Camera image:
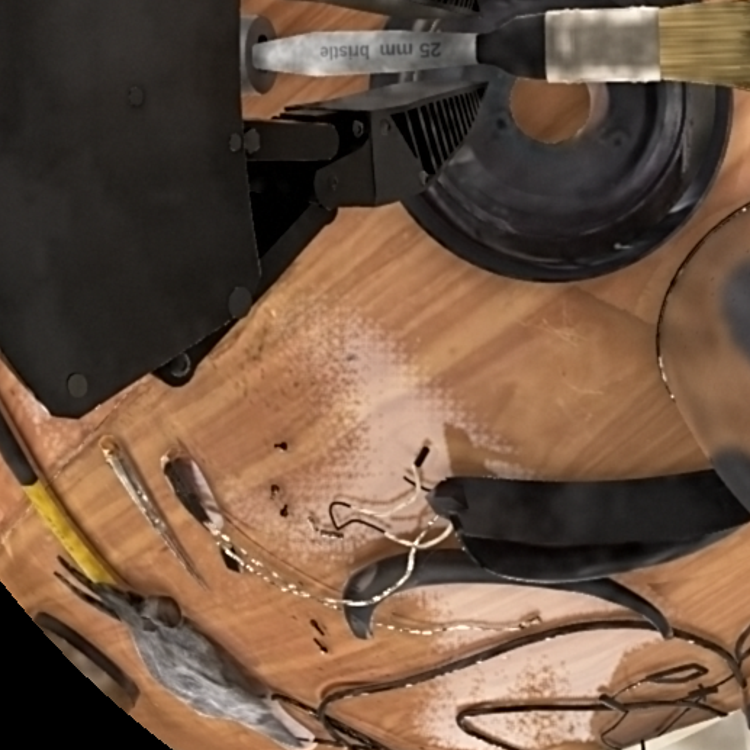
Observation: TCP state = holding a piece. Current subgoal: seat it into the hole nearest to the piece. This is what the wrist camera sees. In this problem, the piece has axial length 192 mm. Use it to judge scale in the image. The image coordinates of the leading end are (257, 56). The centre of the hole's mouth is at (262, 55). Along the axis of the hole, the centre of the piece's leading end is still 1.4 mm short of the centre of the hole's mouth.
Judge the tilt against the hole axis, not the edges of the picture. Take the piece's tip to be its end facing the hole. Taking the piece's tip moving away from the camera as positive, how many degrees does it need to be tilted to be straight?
-14°

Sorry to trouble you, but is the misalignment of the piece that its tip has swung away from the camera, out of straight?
Yes

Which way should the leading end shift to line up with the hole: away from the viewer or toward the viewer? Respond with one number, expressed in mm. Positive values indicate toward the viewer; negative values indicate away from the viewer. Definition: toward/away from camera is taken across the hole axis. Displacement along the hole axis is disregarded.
-7.0
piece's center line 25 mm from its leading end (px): (306, 54)
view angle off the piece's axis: 47 degrees
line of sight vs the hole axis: 61 degrees
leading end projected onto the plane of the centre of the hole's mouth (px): (254, 56)
